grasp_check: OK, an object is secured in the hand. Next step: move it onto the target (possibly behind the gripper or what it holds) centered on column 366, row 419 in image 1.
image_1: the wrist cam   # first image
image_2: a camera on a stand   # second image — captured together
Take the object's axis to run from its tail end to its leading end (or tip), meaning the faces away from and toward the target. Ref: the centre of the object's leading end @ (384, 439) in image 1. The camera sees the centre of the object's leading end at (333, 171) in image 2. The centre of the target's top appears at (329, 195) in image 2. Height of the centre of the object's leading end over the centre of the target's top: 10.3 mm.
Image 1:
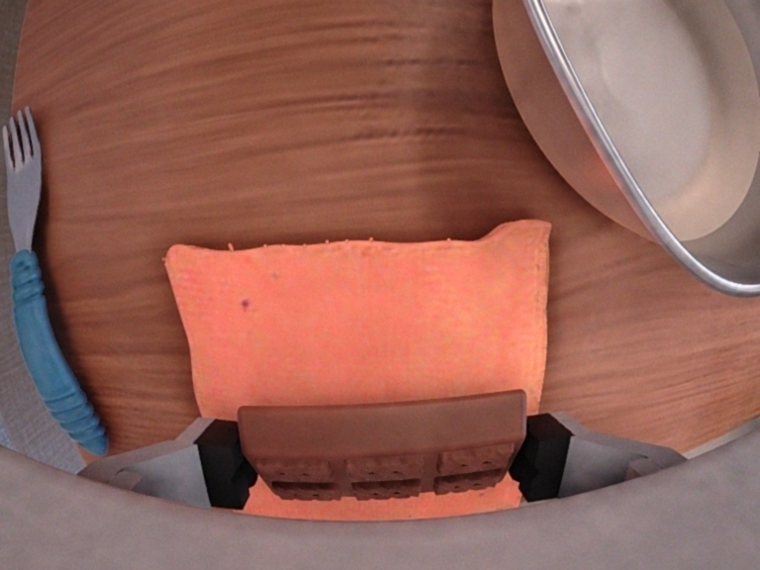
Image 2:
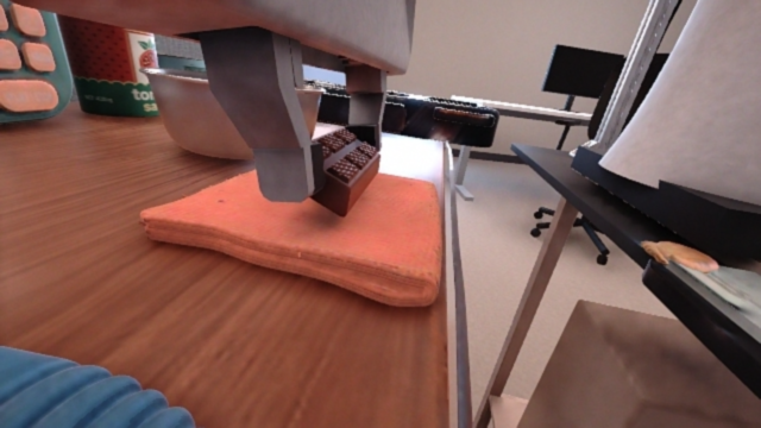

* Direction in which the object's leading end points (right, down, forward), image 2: [-0.50, 0.76, 0.42]
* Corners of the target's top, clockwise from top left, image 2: (131, 216), (279, 155), (441, 183), (441, 282)
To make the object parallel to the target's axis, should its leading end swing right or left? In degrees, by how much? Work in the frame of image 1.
1 degree right
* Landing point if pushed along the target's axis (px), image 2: (332, 192)
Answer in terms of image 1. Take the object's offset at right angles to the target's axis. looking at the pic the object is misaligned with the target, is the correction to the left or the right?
to the left
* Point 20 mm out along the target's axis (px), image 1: (365, 465)
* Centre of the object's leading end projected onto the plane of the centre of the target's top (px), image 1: (383, 417)
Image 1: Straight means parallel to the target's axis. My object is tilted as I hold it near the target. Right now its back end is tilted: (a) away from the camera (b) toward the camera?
a
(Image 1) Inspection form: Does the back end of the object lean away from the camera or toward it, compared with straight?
The back end leans 23° away from the camera.
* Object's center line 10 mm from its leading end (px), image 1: (385, 474)
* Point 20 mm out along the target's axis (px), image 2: (332, 153)
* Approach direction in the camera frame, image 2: [-0.12, 0.91, 0.40]
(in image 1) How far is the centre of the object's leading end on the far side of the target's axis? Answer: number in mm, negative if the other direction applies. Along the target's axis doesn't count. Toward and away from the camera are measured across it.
-1
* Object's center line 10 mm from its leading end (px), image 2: (342, 154)
